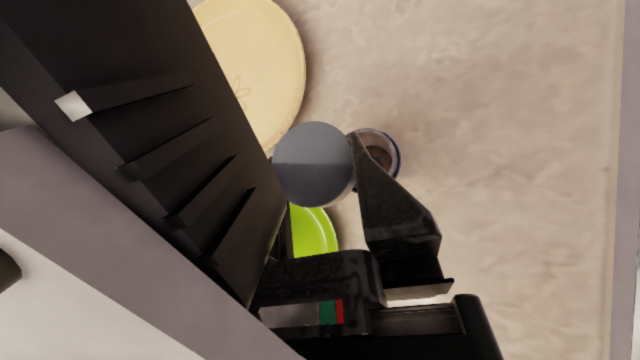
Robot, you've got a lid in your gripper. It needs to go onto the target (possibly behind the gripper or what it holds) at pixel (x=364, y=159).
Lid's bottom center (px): [319, 168]
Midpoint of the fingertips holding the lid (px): [314, 152]
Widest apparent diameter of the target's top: 64 px
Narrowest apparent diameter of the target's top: 61 px
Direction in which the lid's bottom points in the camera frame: [0.30, 0.11, 0.95]
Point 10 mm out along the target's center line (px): [362, 157]
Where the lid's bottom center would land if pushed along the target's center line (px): [325, 169]
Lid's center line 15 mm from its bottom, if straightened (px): [312, 167]
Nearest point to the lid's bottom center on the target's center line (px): [362, 156]
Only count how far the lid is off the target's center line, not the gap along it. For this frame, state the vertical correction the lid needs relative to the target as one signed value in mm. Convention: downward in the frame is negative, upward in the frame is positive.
+6.5 mm
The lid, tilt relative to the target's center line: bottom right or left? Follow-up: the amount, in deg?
Right, 2°
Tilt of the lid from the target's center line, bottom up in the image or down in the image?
Down
